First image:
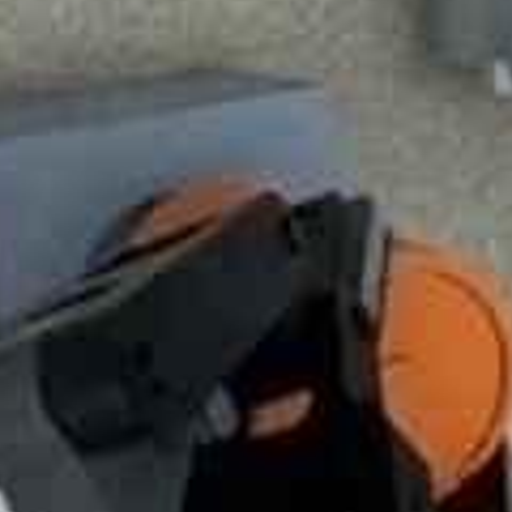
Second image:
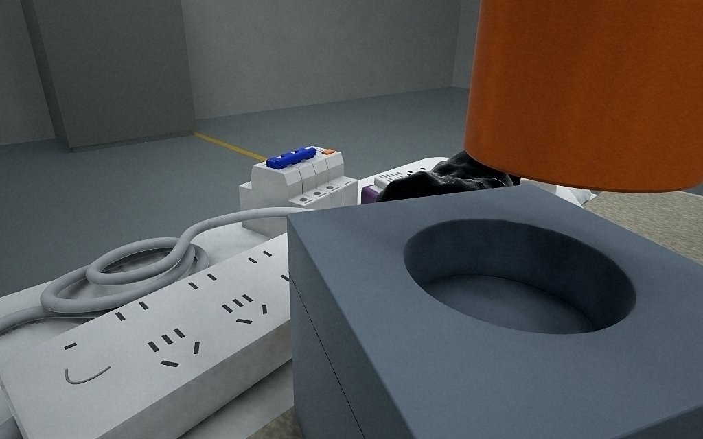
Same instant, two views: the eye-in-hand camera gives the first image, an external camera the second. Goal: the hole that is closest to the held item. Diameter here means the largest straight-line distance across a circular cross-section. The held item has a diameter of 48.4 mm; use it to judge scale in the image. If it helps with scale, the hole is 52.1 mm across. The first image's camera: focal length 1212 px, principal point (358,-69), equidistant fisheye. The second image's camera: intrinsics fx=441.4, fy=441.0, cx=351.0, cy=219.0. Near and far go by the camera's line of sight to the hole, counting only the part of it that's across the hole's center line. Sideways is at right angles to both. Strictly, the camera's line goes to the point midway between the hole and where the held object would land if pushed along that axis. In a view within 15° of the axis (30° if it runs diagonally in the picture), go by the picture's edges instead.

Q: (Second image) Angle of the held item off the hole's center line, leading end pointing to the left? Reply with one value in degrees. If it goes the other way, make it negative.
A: -0.8

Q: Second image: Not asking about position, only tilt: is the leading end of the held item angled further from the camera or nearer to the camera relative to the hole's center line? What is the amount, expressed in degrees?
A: nearer, 0.8°

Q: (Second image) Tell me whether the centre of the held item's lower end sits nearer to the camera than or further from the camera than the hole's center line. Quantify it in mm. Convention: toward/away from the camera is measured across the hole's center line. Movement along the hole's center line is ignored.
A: further, 6 mm

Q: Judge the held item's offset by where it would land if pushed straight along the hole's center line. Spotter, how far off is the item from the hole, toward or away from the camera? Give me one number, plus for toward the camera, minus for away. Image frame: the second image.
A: -6 mm

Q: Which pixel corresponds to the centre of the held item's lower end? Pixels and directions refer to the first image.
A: (224,283)

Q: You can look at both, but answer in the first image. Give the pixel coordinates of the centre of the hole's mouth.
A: (183,297)

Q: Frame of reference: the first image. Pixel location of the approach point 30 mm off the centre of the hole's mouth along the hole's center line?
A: (229,330)

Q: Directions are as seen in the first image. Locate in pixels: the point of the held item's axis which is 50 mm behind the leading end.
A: (318,344)

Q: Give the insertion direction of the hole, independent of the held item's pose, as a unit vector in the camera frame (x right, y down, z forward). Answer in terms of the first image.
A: [-0.46, 0.04, 0.89]

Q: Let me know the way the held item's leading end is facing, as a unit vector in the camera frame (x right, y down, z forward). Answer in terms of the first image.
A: [-0.44, 0.04, 0.90]

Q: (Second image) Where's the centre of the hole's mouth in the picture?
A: (511,263)

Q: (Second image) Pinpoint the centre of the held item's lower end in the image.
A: (573,156)

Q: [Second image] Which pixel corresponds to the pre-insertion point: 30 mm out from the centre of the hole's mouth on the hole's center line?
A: (536,143)

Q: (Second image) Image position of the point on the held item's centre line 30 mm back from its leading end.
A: (607,7)

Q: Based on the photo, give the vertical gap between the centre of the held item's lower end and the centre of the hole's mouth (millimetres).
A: 27 mm

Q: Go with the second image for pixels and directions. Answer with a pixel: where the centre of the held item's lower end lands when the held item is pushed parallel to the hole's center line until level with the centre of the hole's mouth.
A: (548,260)

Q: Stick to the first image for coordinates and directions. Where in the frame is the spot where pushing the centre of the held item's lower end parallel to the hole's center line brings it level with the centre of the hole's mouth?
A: (184,258)

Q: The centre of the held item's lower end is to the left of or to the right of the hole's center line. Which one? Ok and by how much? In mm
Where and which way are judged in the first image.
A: 0 mm
